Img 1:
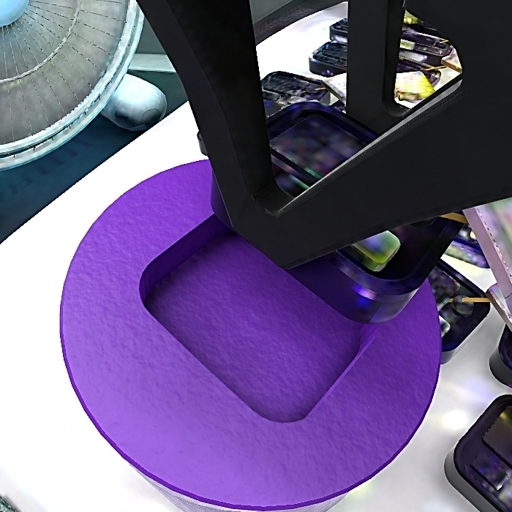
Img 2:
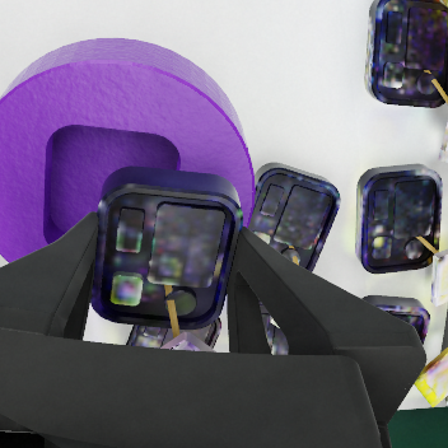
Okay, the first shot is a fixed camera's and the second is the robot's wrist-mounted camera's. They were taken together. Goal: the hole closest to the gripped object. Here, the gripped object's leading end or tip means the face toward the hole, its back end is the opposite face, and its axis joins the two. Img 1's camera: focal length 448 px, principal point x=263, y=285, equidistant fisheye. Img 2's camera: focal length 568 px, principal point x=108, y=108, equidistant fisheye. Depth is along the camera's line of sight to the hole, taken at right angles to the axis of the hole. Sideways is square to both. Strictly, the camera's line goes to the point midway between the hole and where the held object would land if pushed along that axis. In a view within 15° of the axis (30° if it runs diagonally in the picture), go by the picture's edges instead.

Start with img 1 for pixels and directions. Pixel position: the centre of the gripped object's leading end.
x=333, y=217
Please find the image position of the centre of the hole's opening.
x=263, y=300
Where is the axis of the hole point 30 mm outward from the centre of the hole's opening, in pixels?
x=292, y=224
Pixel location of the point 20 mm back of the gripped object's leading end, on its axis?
x=358, y=151
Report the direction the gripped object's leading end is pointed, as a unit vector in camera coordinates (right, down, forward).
[-0.14, 0.53, 0.84]
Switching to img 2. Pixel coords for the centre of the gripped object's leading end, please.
x=163, y=240
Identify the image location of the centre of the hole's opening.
x=108, y=200
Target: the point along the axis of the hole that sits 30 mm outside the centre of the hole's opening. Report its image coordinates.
x=98, y=256
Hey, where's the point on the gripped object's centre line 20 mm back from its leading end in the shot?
x=163, y=280
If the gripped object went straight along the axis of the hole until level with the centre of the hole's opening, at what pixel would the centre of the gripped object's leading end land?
x=164, y=209
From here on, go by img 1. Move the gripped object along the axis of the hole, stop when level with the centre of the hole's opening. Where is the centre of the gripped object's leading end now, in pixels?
x=312, y=258
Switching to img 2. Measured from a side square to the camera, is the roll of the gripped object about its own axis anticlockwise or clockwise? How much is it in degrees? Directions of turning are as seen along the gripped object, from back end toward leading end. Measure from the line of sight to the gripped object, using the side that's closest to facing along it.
Clockwise, 8°
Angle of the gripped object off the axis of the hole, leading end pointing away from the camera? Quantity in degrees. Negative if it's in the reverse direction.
4
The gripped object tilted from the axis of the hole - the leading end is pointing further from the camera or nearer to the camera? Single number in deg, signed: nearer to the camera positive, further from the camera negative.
-4
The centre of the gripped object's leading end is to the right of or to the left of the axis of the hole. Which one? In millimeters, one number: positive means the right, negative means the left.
18
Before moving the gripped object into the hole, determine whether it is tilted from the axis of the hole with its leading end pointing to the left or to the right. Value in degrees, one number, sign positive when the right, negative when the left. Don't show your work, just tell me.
-1
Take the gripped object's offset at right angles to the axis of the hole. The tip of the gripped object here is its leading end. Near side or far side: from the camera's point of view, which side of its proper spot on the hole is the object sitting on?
Far side
